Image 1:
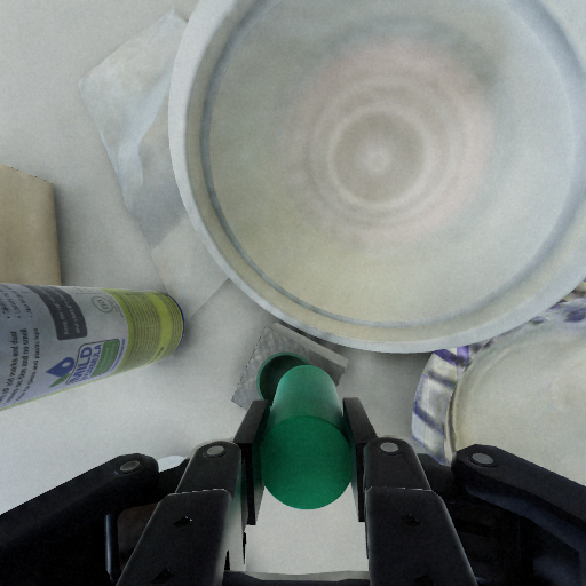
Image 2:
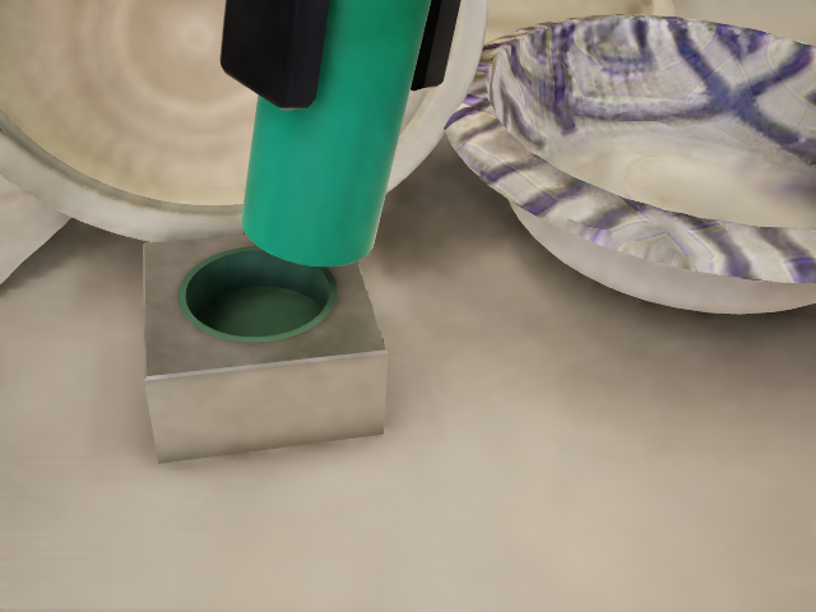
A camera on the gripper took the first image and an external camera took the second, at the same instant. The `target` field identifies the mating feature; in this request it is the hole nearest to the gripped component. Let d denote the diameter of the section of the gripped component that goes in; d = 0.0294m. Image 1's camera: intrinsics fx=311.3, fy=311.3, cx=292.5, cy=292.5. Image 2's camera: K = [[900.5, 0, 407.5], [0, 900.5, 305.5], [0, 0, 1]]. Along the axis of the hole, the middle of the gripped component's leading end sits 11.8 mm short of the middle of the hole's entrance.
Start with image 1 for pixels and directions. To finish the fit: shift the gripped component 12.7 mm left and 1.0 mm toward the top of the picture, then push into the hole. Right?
Not yet. Tilt the gripped component's back end 10° left and 3° toward the top of the picture, pivoting on its leading end. Then make that move, and guide it straight in.
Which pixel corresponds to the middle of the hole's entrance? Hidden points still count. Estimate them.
[286, 384]
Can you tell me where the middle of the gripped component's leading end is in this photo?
[306, 394]
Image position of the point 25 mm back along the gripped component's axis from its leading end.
[306, 415]
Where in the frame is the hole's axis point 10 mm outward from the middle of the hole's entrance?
[282, 389]
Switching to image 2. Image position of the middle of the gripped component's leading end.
[308, 230]
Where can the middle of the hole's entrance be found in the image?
[258, 290]
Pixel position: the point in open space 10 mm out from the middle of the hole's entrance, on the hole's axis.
[256, 253]
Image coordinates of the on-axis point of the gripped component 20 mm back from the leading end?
[323, 148]
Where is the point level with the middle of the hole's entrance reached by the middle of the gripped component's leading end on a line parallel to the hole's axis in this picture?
[309, 273]
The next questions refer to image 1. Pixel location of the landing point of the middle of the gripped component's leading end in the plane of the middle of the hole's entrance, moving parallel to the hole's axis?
[310, 387]
